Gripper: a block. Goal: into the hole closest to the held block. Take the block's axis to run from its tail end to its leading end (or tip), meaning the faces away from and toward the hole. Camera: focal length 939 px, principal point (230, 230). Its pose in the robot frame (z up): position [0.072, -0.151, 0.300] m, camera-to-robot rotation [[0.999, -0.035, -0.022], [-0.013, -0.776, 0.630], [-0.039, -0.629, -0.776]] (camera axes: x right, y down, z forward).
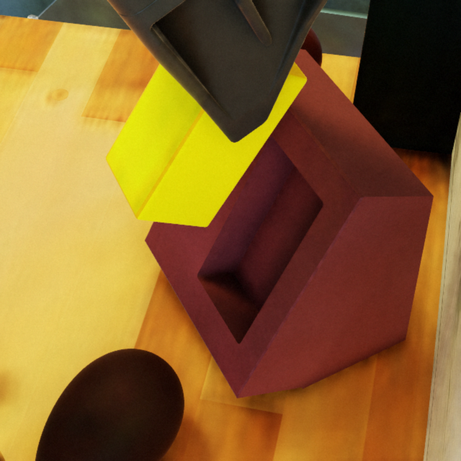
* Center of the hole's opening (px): (254, 243)
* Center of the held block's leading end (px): (236, 128)
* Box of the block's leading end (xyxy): [173, 22, 310, 228]
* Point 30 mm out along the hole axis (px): (178, 246)
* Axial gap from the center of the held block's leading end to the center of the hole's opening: 0.0140 m
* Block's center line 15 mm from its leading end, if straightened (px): (196, 126)
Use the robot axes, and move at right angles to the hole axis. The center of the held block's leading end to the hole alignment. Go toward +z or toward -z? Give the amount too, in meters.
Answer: -z, 0.0293 m
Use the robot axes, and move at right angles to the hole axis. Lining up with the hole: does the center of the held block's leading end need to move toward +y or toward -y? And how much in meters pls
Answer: -y, 0.0229 m
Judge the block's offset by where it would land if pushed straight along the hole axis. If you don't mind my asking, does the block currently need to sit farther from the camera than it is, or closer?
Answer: farther
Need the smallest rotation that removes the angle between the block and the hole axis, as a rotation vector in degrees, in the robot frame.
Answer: [4, -6, 2]
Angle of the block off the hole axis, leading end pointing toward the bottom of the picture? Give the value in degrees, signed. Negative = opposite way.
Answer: 7
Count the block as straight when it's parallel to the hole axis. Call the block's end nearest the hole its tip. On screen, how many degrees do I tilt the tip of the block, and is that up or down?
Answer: 7°, up
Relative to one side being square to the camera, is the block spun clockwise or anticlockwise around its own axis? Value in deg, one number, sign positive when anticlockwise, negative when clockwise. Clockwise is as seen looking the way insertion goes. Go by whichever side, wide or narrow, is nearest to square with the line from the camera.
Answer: -32
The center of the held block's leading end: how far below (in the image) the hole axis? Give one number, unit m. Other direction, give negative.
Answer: -0.0367
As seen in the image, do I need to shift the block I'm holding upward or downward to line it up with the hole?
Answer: downward
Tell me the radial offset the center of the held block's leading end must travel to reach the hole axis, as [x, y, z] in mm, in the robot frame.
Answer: [-6.5, -22.9, -29.3]
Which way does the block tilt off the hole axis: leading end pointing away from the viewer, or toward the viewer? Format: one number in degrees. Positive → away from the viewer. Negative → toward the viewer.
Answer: 3
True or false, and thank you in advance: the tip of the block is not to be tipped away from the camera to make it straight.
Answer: True
